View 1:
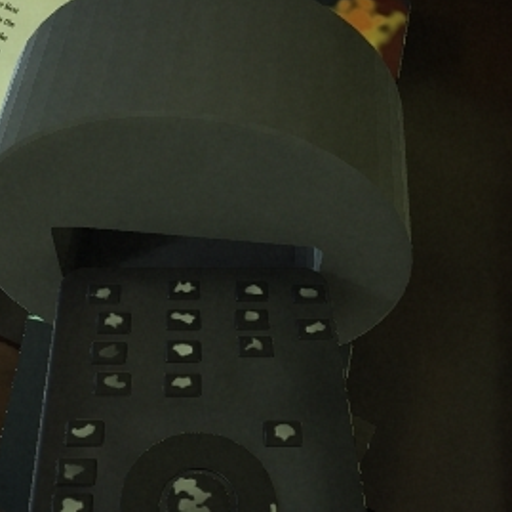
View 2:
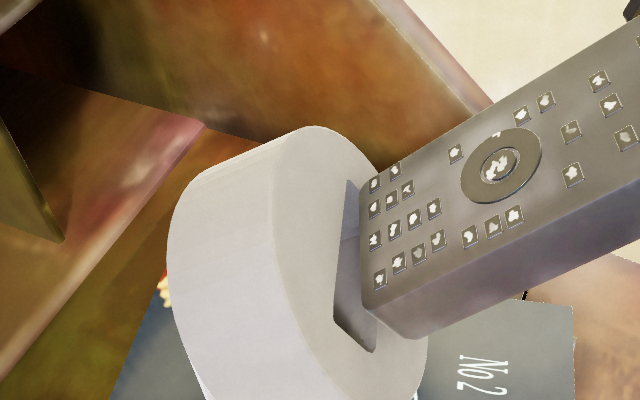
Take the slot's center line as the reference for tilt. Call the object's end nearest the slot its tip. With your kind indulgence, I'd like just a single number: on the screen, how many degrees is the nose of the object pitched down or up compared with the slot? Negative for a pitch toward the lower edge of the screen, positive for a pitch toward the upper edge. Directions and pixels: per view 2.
-10°
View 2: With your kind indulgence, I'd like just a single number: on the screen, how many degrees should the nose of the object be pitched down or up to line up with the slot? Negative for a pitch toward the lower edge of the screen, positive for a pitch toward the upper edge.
+10°
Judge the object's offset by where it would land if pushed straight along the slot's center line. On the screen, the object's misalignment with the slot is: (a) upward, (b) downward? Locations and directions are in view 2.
(b) downward
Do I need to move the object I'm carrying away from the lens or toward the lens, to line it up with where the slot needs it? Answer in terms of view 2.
I need to move it toward the lens.
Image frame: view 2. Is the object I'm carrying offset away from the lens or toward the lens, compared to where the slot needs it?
It's offset away from the lens.
